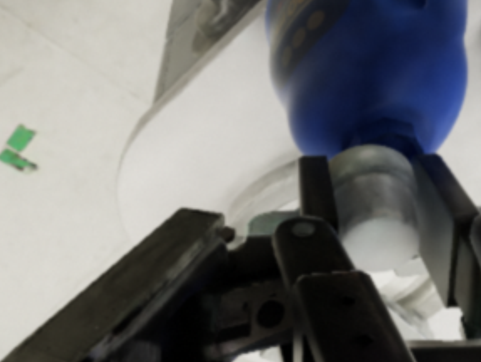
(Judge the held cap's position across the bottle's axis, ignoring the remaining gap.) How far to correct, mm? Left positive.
-6.9 mm
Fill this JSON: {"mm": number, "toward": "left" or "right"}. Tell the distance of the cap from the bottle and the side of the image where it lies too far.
{"mm": 6.9, "toward": "left"}
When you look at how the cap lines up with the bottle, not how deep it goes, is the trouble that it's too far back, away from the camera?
Yes
